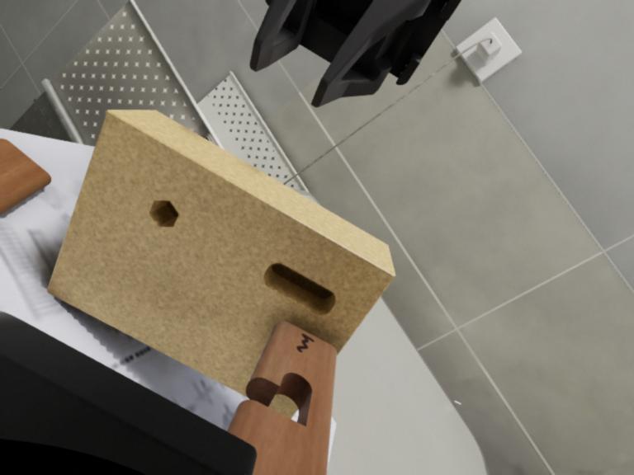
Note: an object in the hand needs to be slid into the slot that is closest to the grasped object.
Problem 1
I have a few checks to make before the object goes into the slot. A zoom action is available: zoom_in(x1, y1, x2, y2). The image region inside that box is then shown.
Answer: zoom_in(130, 125, 480, 475)
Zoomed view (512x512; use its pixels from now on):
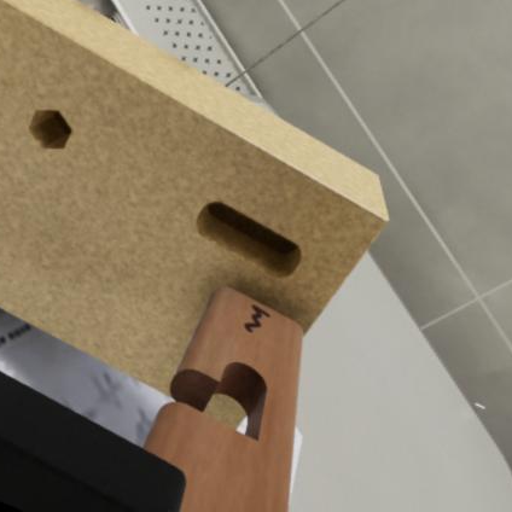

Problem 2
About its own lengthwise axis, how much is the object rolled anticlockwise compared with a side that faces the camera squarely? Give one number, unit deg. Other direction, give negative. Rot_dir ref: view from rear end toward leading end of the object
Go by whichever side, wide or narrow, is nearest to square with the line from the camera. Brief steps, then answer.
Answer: Across its leading end, its midline runs from (211, 294) to (300, 341)
Square to the camera, that would run from (207, 305) to (305, 331)
So it's rolled about 14° clockwise
Final answer: -14

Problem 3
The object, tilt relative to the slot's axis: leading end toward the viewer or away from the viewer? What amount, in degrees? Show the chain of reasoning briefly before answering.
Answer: If it were straight, the object would be seen about 36° from end-on
It's seen about 30° from end-on
Its rear end leans 36 - 30 = 6° toward the viewer, so its leading end points away from the viewer
Final answer: 6° away

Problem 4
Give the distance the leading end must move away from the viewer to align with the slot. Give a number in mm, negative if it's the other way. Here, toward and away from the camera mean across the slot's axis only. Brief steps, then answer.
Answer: Leading end at (255, 318), slot at (248, 240)
Gap along the axis ≈ 6.3 mm
Pushed straight in, it lands at (258, 305)
Its miss has a component of 60.6 px away from the viewer
Scale that way ≈ 3.01 px/mm
Offset = 60.6 / 3.01 = 20.1 mm
Final answer: -20.1

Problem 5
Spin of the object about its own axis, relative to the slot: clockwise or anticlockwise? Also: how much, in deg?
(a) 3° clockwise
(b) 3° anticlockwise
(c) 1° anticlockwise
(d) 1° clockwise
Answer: b

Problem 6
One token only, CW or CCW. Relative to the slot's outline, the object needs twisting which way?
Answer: CW

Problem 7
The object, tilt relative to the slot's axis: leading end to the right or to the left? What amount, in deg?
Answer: 1° right

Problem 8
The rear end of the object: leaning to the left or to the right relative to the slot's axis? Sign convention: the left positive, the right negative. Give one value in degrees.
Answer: 1
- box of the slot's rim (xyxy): [196, 201, 301, 277]
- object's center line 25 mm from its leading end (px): (242, 370)
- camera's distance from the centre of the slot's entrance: 15.4 cm
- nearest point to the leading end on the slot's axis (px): (245, 250)
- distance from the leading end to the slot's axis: 21.5 mm
